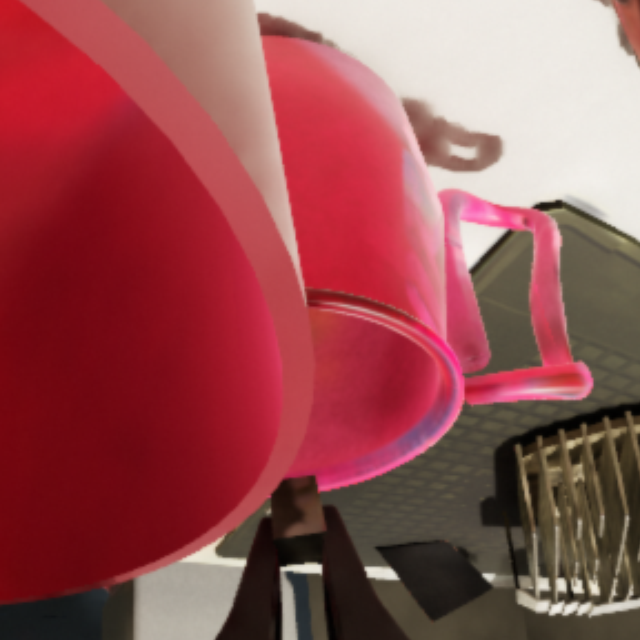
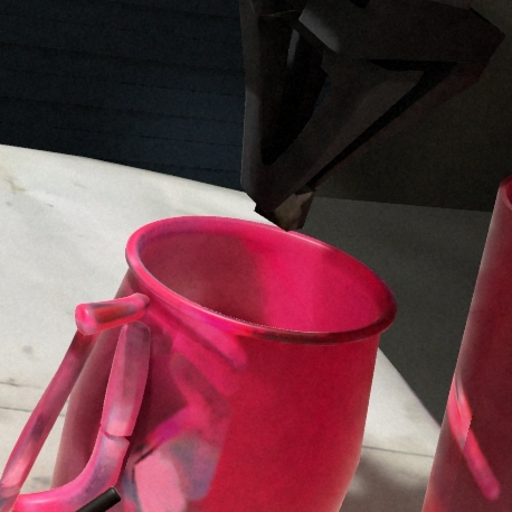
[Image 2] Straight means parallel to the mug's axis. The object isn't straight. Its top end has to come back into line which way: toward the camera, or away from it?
away

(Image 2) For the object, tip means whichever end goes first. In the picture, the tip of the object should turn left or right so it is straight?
right

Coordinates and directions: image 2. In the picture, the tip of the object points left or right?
left

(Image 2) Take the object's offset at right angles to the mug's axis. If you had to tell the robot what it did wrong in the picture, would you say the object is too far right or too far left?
I'd say it's too far right.

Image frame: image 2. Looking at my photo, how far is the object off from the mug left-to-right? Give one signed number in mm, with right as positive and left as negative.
+1.0 mm

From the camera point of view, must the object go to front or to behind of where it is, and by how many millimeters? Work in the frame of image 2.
To behind, 7.1 mm
